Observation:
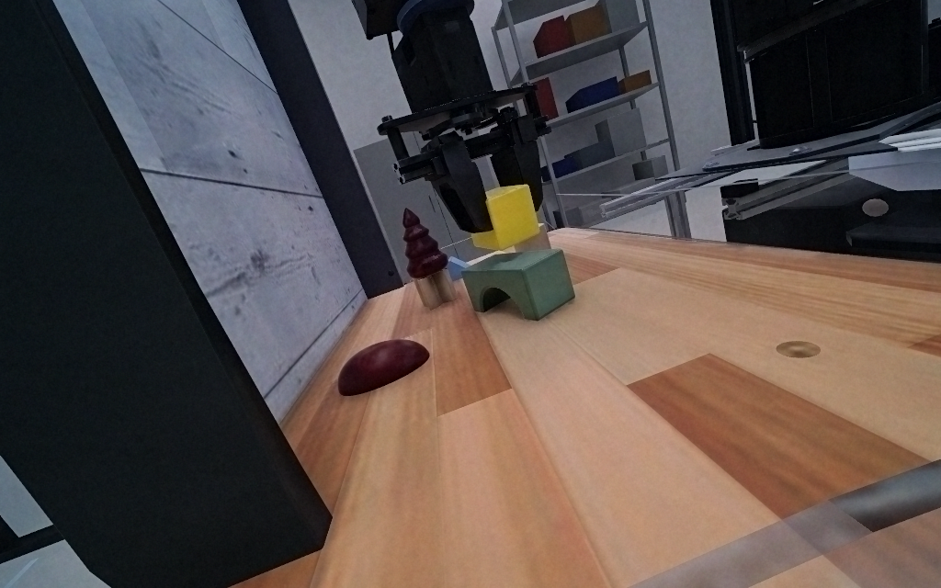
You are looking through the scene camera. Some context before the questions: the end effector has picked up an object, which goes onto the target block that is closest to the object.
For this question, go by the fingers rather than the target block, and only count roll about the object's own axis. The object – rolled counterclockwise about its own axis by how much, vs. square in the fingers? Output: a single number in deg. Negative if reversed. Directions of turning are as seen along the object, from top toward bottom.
-2
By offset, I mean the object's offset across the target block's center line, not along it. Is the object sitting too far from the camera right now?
Yes
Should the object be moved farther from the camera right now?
No
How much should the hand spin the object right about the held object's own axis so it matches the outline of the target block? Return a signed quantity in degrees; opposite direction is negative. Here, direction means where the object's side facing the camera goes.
5
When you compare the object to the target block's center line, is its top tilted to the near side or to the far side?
Near side
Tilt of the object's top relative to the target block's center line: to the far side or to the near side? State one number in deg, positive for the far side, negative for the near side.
-7
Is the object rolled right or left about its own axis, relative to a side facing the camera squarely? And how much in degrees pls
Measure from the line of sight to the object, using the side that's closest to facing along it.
Right, 32°
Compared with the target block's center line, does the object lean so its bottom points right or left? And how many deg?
Left, 3°
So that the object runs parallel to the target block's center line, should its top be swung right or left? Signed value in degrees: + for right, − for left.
-3
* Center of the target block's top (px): (506, 260)
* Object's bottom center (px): (506, 240)
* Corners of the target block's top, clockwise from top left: (458, 270), (495, 253), (563, 247), (521, 268)
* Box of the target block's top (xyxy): [458, 247, 563, 270]
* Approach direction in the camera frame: [0.33, 0.91, 0.24]
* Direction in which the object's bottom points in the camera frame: [0.28, 0.89, 0.37]
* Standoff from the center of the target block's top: 0.0088 m
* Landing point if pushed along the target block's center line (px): (511, 254)
